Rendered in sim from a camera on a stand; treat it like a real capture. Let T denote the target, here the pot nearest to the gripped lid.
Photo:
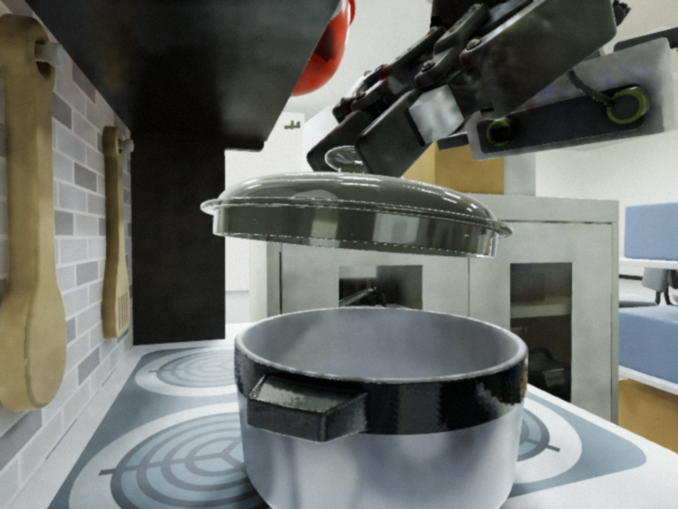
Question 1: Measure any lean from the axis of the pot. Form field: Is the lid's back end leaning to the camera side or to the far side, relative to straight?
The back end leans 3° to the far side.
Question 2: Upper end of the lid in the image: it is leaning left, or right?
right
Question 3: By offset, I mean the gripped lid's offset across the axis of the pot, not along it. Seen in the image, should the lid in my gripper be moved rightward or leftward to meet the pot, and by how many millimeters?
Rightward, 10 mm
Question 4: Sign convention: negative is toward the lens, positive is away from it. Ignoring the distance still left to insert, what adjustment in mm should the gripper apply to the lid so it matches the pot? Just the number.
12
